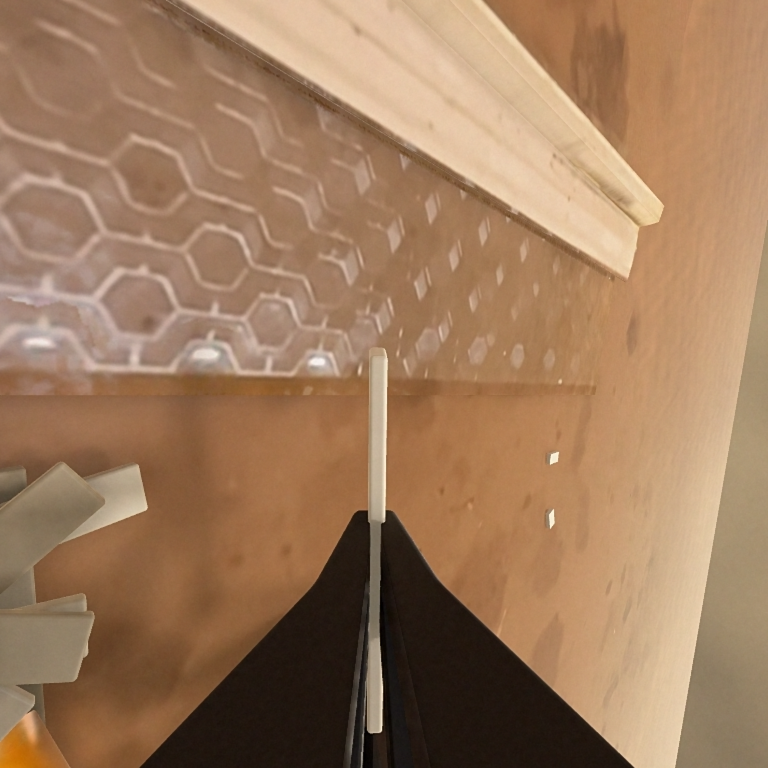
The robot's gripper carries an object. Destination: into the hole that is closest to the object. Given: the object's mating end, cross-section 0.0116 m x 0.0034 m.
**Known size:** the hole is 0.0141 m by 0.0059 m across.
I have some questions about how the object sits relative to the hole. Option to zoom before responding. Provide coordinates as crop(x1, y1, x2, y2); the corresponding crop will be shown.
crop(220, 488, 500, 768)
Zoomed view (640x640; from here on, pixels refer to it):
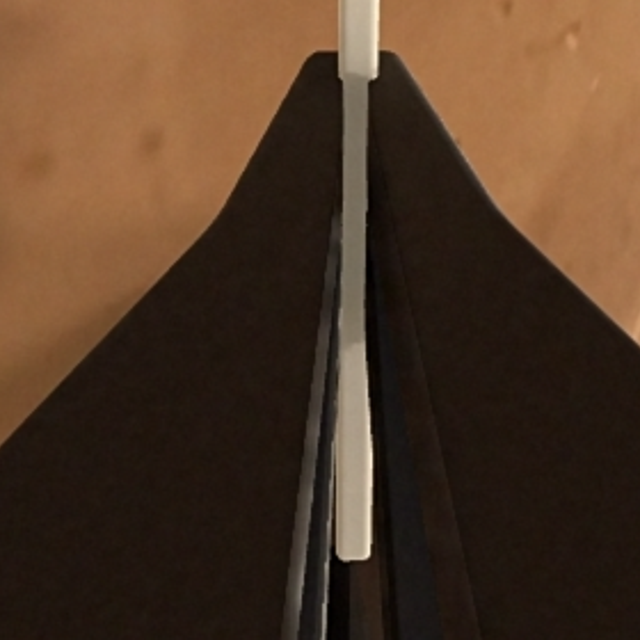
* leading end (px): (352, 513)
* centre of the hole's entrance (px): (335, 601)
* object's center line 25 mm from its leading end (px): (354, 302)
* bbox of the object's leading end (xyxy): [335, 466, 370, 565]
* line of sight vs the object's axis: 44°
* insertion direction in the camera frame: [-0.02, 0.98, 0.17]
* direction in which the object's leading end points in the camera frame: [-0.01, 0.98, 0.22]
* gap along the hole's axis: 14 mm
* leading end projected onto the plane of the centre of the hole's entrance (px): (350, 626)
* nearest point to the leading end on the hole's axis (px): (337, 490)
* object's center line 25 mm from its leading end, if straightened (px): (357, 294)
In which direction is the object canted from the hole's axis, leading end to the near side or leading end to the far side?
far side
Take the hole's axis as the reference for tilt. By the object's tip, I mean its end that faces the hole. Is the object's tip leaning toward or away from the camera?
It's leaning away from the camera.
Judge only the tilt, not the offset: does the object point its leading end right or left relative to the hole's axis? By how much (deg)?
0°
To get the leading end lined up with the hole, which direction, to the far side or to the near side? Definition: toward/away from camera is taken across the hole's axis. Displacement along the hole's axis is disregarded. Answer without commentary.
far side
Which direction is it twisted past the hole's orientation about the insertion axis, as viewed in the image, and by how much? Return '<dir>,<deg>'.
clockwise,10
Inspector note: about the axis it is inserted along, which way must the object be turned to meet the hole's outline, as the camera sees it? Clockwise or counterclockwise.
counterclockwise
